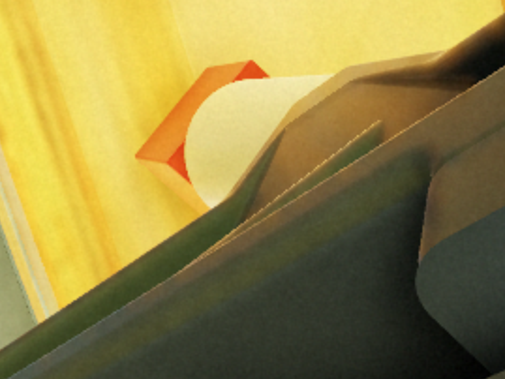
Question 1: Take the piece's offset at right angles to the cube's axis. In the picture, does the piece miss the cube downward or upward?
It misses upward in the picture.

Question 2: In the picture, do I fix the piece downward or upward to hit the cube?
Fix it downward in the picture.

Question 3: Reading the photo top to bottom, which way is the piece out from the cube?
Toward the top

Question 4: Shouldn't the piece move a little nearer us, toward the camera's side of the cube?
No

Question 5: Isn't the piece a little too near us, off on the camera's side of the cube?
Yes

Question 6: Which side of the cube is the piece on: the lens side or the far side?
the lens side
